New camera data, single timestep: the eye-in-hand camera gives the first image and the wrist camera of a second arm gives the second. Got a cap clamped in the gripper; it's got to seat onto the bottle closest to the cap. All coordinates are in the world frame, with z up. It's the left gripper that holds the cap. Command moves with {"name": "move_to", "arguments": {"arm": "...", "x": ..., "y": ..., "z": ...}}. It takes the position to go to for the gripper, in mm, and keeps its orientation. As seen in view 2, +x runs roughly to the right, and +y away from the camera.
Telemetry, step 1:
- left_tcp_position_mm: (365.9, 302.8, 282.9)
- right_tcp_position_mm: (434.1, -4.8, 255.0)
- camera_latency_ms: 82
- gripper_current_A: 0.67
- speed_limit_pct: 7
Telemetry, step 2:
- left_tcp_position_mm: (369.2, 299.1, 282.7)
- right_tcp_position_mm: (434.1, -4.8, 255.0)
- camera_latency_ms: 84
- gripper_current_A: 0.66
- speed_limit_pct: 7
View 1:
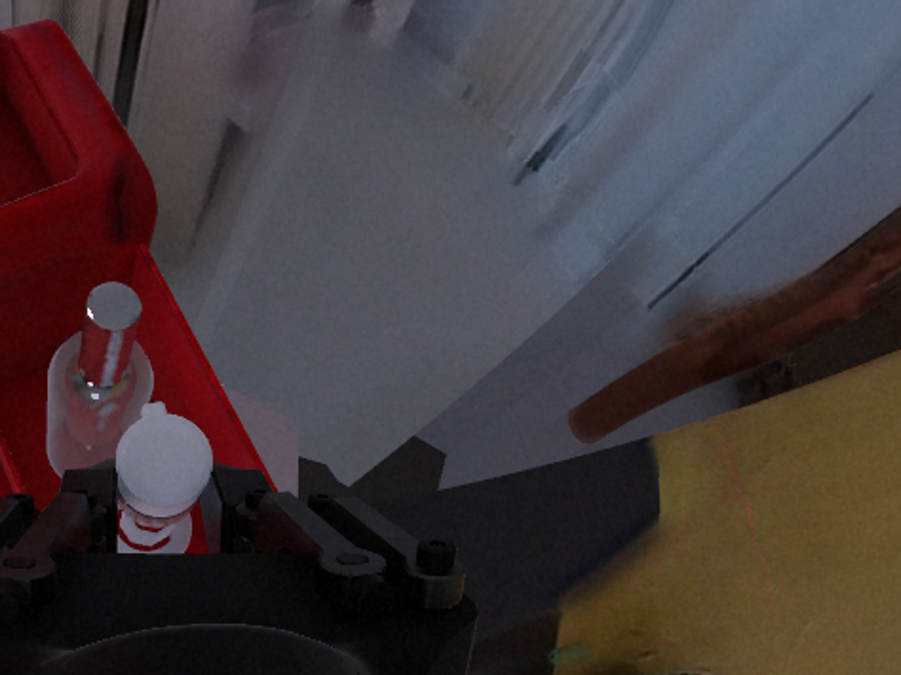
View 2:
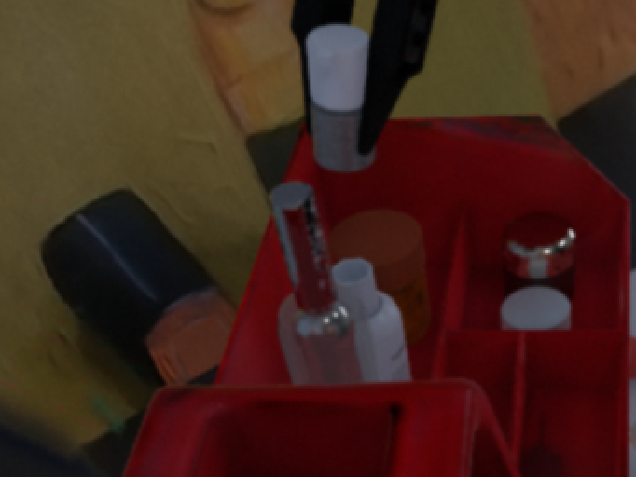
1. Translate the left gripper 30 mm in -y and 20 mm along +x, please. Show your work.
Now at (369.2, 299.1, 282.7)
Move by (20.0, -30.0, 0.0)
x: 369.2 + 20.0 = 389.2
y: 299.1 - 30.0 = 269.1
z: 282.7 + 0.0 = 282.7
Answer: {"name": "move_to", "arguments": {"arm": "left", "x": 389.2, "y": 269.1, "z": 282.7}}
